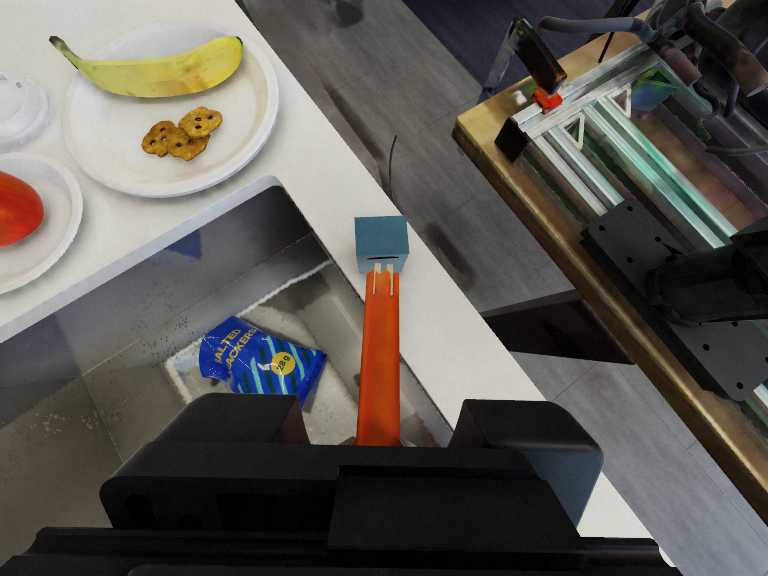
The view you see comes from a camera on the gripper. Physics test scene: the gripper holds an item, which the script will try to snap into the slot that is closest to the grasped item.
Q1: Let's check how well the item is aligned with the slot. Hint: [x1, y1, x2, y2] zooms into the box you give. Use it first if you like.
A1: [310, 220, 460, 370]
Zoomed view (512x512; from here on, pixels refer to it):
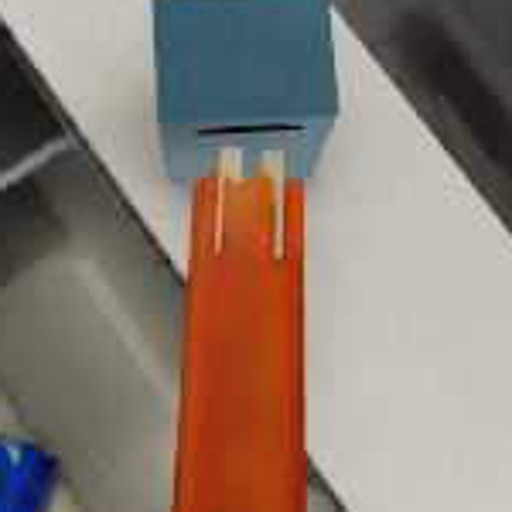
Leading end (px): (251, 152)
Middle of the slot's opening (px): (249, 129)
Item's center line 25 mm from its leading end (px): (248, 246)
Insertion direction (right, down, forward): [-0.07, -0.98, 0.20]
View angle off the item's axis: 57°
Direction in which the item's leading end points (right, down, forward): [0.03, -0.88, 0.47]
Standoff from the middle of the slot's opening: 7.1 mm
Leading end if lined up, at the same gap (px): (251, 157)
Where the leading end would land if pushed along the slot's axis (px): (249, 124)
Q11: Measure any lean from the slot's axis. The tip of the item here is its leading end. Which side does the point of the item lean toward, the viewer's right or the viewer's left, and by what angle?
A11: The viewer's right, 5°
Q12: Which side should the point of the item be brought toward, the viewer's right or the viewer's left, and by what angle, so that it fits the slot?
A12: The viewer's left, 5°
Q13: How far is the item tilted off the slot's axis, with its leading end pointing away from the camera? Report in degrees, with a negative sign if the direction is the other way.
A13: 17
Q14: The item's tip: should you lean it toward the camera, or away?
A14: toward
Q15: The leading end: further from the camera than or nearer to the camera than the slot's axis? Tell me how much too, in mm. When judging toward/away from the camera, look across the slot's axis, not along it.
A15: Unclear from this view: somewhere between 9.0 mm nearer and 3.0 mm further. A closer look or another angle would help.
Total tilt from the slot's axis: 17°
